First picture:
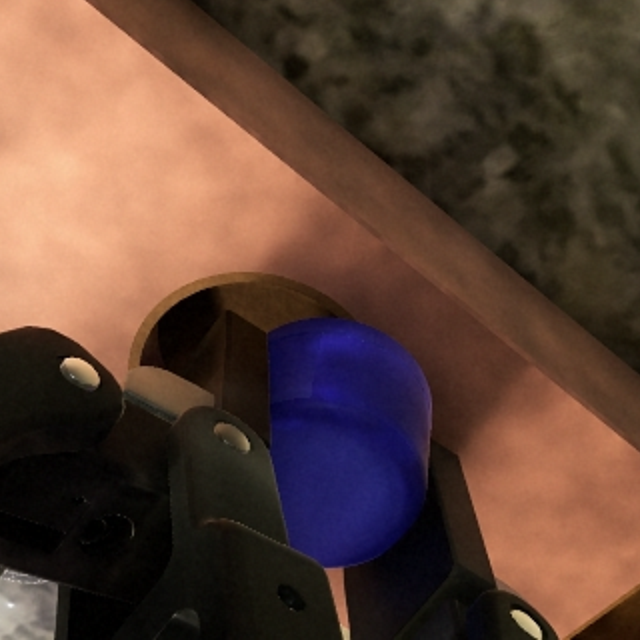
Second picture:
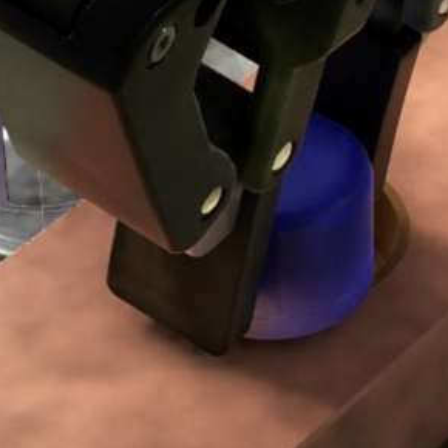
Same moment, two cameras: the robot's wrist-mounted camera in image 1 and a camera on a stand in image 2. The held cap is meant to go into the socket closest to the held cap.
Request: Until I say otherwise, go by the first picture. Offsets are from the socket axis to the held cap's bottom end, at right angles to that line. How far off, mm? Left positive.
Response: -12 mm
